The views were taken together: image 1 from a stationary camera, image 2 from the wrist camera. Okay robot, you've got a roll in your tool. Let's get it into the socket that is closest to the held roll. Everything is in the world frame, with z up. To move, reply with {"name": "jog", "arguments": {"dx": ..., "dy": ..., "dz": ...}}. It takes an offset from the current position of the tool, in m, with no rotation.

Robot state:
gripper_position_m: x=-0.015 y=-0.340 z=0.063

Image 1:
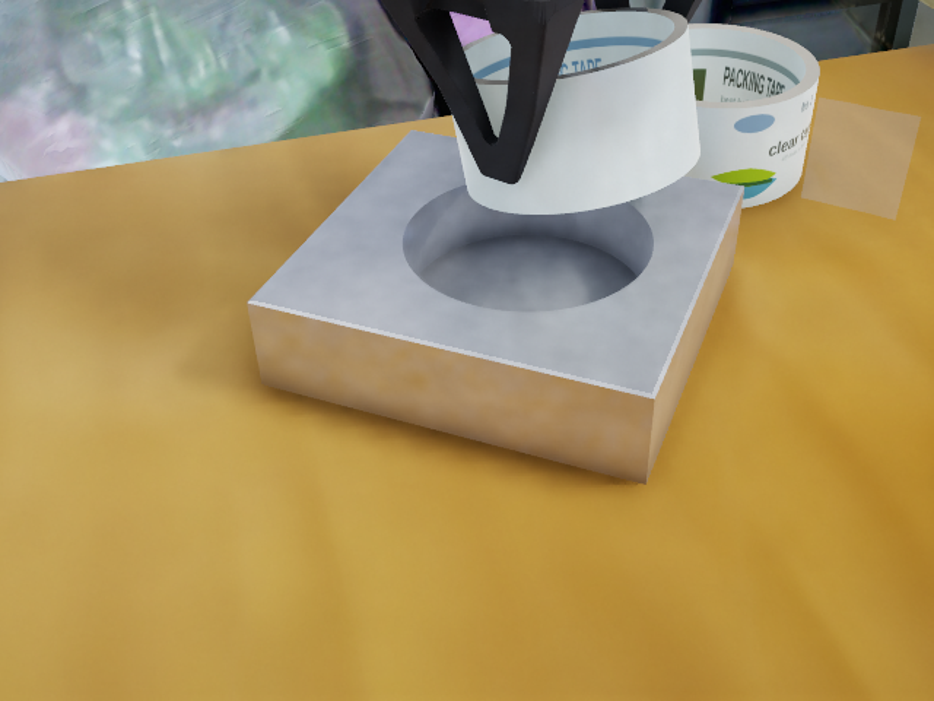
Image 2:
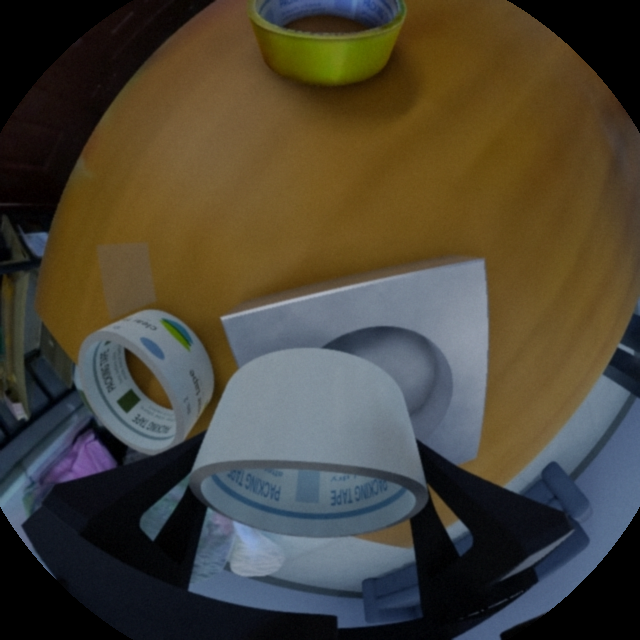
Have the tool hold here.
{"name": "jog", "arguments": {"dx": 0.000, "dy": 0.000, "dz": 0.000}}
